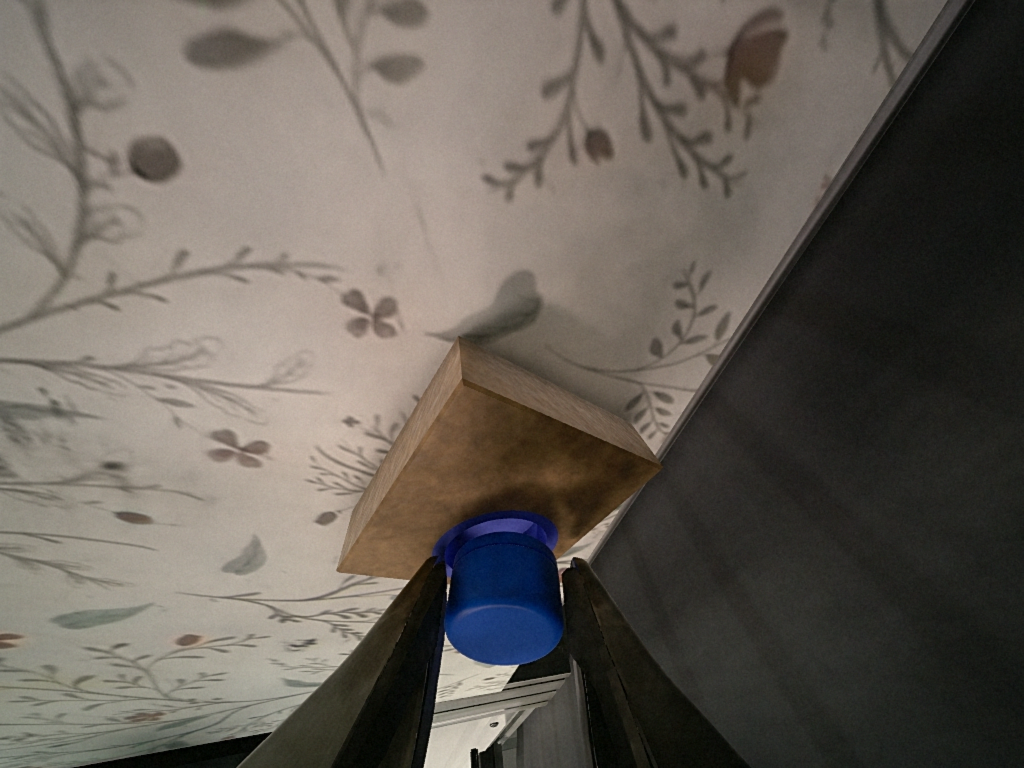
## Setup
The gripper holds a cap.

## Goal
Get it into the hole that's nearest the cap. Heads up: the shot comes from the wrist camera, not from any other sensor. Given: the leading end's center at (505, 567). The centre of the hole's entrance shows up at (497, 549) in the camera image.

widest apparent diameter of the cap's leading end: 103 px
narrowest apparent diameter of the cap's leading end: 69 px
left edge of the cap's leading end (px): (454, 570)
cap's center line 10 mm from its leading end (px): (504, 603)
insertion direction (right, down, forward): [-0.18, -0.55, 0.81]
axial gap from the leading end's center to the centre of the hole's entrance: 6.4 mm
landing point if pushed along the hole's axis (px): (502, 546)

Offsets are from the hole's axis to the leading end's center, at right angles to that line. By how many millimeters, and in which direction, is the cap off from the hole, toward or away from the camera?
1.5 mm toward the camera

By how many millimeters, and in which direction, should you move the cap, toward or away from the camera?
1.5 mm away from the camera

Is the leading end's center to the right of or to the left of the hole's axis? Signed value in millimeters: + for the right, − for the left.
1.7

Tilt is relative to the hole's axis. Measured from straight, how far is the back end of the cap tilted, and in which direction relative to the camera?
11°, toward the camera

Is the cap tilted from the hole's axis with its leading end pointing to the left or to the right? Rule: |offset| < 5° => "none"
right
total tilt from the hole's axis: 14°
